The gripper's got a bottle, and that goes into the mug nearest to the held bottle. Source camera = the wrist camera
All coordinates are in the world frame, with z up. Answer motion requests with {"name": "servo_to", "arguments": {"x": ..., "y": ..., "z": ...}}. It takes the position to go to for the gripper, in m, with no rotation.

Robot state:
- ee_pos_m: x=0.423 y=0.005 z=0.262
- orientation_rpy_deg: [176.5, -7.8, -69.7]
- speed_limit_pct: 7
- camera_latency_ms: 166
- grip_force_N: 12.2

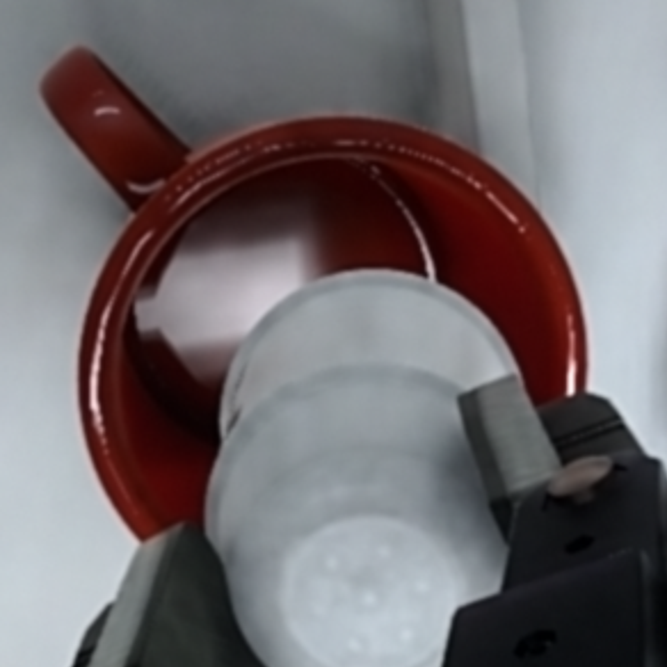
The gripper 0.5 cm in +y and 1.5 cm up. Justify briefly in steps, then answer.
Now at x=0.423 y=0.005 z=0.262
Move by x=0.000 y=0.005 z=0.015
x: 0.423 + 0.000 = 0.423
y: 0.005 + 0.005 = 0.010
z: 0.262 + 0.015 = 0.277
So: {"name": "servo_to", "arguments": {"x": 0.423, "y": 0.010, "z": 0.277}}
